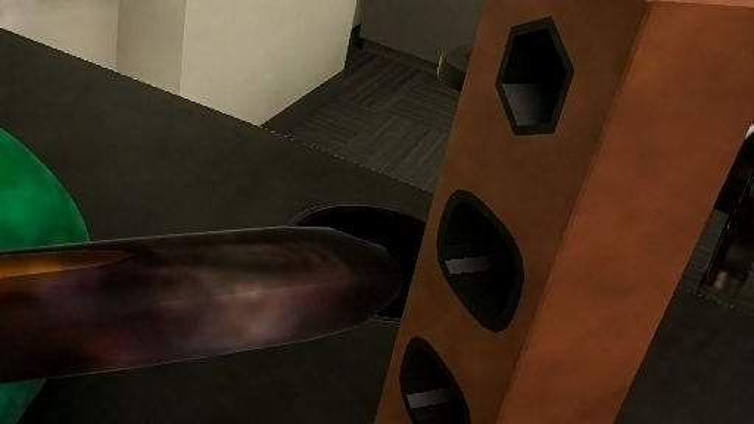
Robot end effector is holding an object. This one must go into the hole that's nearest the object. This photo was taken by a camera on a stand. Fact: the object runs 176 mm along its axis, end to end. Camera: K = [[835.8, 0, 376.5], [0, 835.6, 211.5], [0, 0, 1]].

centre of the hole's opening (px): (476, 259)
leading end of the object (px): (387, 272)
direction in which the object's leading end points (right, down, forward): [0.86, -0.04, 0.51]
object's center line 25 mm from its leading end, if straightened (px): (258, 286)
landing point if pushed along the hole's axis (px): (461, 264)
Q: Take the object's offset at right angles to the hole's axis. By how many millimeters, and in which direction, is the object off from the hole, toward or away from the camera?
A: 5.5 mm away from the camera
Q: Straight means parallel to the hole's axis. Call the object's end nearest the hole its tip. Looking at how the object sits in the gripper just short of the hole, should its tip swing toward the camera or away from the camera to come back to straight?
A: Its tip should swing 4° toward the camera.
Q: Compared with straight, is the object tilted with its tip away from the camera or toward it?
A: It's tilted with its tip away from the camera.
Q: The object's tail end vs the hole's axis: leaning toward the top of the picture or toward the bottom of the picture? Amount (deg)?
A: 1° up
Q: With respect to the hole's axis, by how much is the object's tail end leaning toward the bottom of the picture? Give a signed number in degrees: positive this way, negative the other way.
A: -1
